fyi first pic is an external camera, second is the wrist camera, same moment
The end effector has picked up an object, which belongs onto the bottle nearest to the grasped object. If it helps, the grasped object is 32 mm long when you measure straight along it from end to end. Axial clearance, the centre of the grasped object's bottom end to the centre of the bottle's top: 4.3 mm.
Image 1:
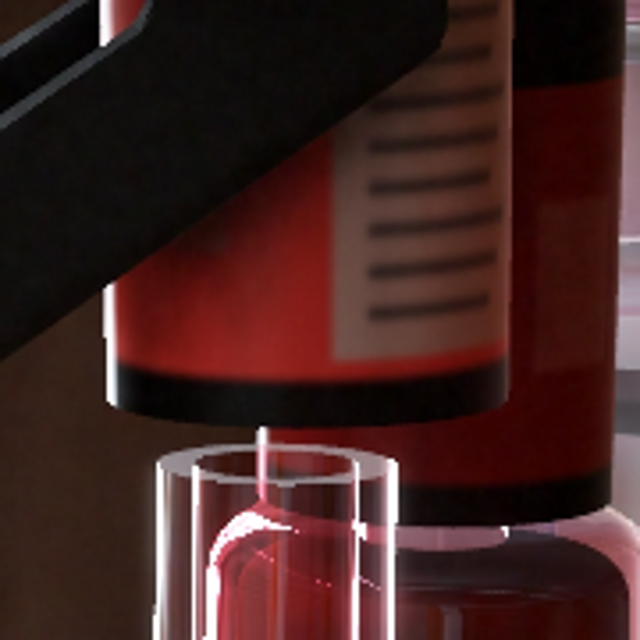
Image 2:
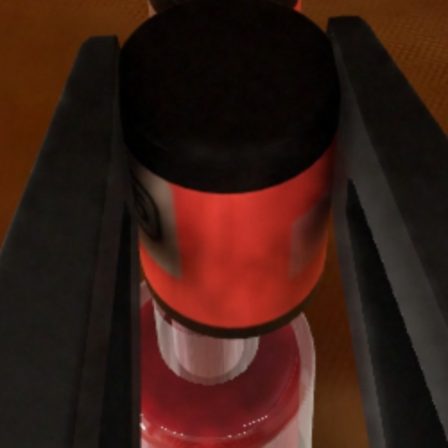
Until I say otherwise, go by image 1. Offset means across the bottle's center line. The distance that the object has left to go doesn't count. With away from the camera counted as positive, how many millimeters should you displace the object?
3 mm

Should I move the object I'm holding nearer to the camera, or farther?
I should move it farther.

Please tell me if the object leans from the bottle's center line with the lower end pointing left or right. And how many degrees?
right, 1°

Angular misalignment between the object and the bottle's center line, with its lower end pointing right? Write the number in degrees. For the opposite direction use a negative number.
1

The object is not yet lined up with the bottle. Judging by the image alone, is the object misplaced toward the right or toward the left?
Toward the right

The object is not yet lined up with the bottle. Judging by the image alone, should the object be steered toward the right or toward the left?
Toward the left

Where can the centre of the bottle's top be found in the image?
(276, 464)

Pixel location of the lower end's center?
(307, 396)

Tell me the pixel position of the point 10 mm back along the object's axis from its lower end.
(307, 212)

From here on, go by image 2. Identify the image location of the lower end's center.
(232, 254)

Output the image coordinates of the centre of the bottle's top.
(205, 286)

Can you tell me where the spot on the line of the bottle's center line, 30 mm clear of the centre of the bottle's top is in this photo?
(196, 117)

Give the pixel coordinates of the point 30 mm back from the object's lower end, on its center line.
(226, 77)

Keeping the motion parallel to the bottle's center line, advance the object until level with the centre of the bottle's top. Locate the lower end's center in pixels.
(233, 274)

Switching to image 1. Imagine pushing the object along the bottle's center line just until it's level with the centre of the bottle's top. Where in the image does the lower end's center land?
(306, 475)
